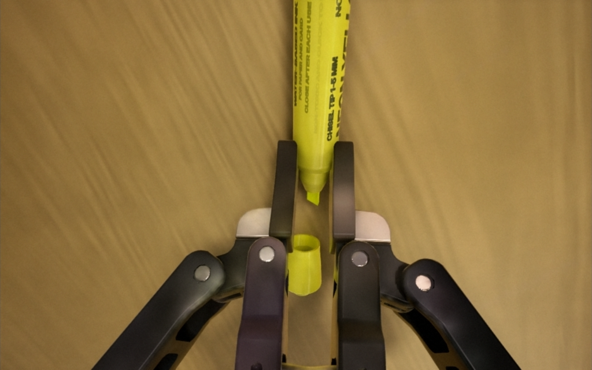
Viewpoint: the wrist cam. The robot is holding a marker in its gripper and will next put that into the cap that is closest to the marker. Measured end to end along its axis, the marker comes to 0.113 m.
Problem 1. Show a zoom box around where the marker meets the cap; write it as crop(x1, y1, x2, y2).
crop(240, 130, 410, 300)
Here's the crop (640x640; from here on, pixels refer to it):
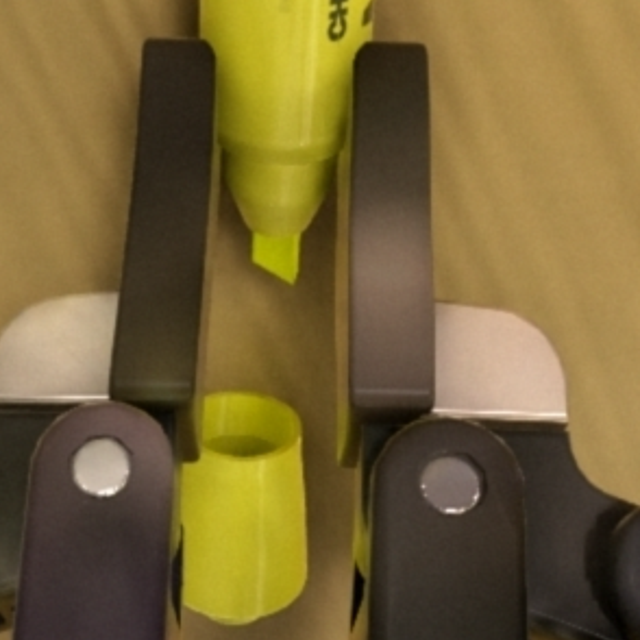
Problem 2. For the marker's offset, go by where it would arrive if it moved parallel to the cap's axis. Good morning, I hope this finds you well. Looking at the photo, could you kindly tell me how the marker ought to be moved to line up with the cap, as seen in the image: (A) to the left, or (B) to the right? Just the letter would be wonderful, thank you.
A
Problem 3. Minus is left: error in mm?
4.0 mm
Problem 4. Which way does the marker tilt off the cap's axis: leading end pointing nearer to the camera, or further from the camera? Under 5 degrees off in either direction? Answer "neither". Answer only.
Further
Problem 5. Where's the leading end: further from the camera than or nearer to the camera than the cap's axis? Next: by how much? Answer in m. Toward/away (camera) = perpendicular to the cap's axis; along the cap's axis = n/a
Nearer, 0.0031 m
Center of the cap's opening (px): (240, 424)
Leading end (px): (282, 275)
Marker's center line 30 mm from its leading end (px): (294, 38)
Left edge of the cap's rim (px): (187, 421)
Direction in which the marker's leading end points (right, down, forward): [-0.01, 0.81, 0.58]
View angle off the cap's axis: 55 degrees
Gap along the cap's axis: 0.0225 m
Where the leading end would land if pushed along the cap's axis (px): (273, 441)
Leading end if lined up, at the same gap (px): (248, 260)
